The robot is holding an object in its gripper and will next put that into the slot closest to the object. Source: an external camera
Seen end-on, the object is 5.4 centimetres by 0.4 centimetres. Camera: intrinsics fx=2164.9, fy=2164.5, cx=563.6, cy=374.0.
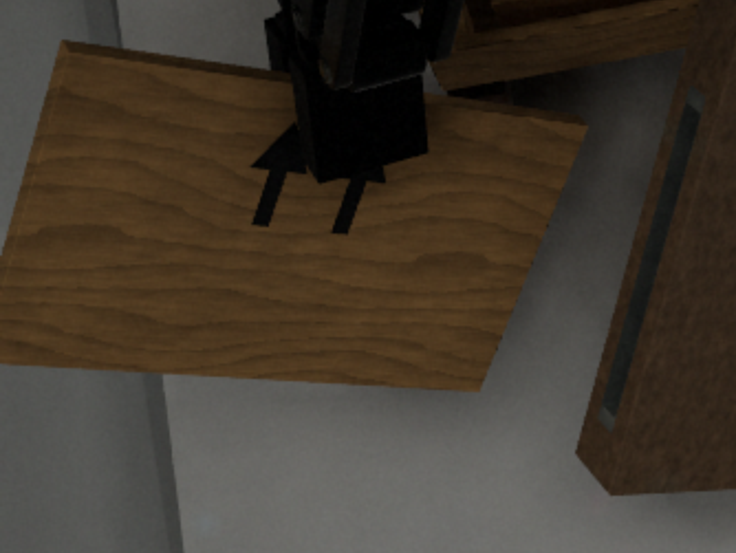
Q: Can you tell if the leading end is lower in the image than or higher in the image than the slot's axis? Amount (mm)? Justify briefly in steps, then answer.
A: Leading end at (528, 257), slot at (649, 264)
Gap along the axis ≈ 5.7 mm
Pushed straight in, it lands at (557, 258)
Its miss has a component of 6.0 px toward the top of the picture
Scale that way ≈ 6.01 px/mm
Offset = 6.0 / 6.01 = 1.0 mm
So: Higher, 1.0 mm

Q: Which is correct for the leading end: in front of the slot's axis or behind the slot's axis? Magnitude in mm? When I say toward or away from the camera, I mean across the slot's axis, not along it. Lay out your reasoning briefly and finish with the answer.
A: Leading end at (528, 257), slot at (649, 264)
Gap along the axis ≈ 5.7 mm
Pushed straight in, it lands at (557, 258)
Its miss has a component of 92.1 px away from the viewer
Scale that way ≈ 3.05 px/mm
Offset = 92.1 / 3.05 = 30.2 mm
So: Behind, 30.2 mm

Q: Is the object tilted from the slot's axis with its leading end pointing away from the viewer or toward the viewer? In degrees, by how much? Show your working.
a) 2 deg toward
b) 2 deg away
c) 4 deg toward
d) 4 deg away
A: Leading end at (528, 257)
50 mm back along its center line: (262, 231)
If it were straight, that would be at (253, 255)
The difference has a component of 8.0 px toward the viewer
At about 2.32 px/mm, that's 8.0 / 2.32 = 3.4 mm
Its back end leans asin(3.4 / 50) = 4° that way, so its leading end points away from the viewer
So: d

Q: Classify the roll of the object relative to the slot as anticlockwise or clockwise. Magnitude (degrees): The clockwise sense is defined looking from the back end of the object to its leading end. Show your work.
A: Across its leading end, its midline runs from (476, 385) to (583, 121)
Matched to the slot, that would run from (481, 392) to (577, 115)
So it's rolled about 5° clockwise
So: Clockwise, 5 deg
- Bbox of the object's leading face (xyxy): [471, 115, 589, 391]
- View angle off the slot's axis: 58 deg
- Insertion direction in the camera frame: [0.87, -0.02, 0.49]
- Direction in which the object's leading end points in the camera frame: [0.83, 0.05, 0.55]
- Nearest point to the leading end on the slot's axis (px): (618, 264)
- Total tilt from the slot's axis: 6 deg
